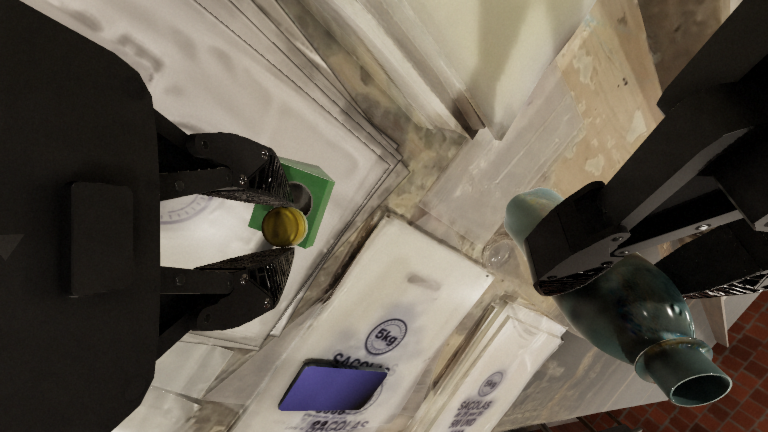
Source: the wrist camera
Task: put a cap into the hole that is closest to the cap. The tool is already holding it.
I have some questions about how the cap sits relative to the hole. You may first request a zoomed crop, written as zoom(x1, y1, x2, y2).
zoom(220, 160, 360, 300)
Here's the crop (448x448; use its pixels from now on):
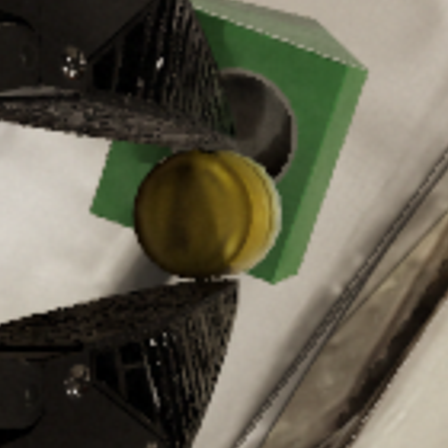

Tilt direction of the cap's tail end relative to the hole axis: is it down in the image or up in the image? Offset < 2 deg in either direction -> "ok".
Up

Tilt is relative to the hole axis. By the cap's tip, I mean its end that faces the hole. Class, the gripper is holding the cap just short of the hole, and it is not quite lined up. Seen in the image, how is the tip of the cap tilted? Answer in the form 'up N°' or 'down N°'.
down 4.7°

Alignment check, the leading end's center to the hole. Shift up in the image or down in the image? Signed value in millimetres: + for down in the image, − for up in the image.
-18

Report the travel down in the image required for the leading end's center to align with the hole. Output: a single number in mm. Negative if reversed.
-18

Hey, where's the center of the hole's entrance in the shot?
(233, 134)

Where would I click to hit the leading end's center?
(221, 213)

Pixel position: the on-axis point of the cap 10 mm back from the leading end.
(199, 214)

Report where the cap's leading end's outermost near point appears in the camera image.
(281, 207)

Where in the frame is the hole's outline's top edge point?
(226, 73)

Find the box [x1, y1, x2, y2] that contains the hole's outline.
[175, 73, 292, 195]

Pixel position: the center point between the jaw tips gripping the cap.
(218, 213)

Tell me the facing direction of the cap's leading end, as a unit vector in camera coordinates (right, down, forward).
[0.12, 0.03, 0.99]

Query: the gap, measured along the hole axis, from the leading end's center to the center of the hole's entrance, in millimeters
14 mm

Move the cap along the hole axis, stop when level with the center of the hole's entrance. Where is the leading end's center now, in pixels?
(245, 208)

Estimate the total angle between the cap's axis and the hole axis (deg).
5.0 deg
